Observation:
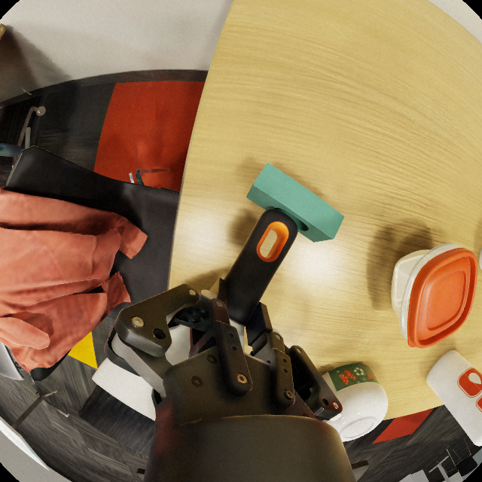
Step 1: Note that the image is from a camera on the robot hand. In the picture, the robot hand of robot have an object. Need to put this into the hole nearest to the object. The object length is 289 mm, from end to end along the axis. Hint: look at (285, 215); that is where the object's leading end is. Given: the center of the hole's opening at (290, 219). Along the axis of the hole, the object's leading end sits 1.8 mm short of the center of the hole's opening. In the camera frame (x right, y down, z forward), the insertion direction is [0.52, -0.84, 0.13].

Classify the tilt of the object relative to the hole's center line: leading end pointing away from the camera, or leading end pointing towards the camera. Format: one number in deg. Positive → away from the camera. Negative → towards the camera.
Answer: 0
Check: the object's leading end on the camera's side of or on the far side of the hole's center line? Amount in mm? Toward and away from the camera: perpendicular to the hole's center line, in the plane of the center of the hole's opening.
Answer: Hard to tell from this view: probably between 11.0 mm to the camera's side and 2.0 mm to the far side. A closer look or another angle would help.
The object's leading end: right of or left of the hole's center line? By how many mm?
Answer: 6.5 mm left
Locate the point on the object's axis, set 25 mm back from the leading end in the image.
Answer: (271, 238)
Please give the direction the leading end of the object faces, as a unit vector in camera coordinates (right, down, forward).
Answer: [0.53, -0.84, 0.13]
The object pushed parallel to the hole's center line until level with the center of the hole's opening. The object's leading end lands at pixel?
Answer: (285, 214)
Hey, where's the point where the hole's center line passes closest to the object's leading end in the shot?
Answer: (290, 221)
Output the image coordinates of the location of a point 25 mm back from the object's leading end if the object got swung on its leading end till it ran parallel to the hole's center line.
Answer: (271, 238)
